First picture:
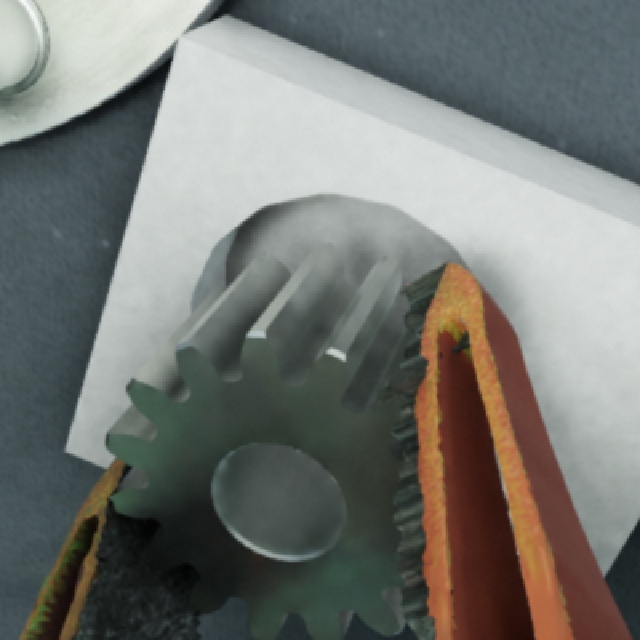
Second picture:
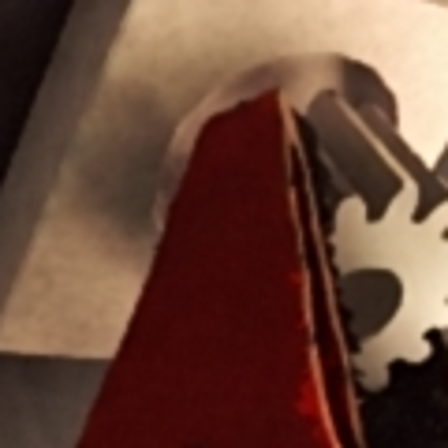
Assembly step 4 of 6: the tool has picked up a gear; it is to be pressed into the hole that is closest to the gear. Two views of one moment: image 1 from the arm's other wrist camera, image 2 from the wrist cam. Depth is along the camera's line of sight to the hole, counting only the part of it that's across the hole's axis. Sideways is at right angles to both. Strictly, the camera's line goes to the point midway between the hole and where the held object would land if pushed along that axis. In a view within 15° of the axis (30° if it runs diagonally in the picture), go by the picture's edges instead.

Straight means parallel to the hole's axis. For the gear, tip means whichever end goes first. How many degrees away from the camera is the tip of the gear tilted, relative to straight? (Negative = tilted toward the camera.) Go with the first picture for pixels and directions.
-3°

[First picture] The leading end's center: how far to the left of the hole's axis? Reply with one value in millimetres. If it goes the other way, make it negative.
-2.7

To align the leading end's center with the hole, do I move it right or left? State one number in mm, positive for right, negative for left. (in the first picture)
-2.7

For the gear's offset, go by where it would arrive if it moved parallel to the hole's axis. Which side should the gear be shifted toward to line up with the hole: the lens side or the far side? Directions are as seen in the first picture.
the lens side

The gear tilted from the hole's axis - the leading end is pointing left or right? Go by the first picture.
right

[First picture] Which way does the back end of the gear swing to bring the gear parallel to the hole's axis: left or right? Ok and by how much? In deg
2° right
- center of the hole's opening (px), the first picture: [339, 344]
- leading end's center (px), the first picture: [340, 390]
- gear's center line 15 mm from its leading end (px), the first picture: [306, 452]
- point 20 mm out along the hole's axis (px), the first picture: [304, 415]
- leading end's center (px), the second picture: [282, 203]
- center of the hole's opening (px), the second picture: [284, 165]
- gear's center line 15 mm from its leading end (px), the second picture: [320, 263]
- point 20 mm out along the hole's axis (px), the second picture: [339, 245]
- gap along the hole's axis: 7.1 mm
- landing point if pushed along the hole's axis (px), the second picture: [264, 176]
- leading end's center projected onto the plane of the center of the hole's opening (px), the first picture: [351, 366]
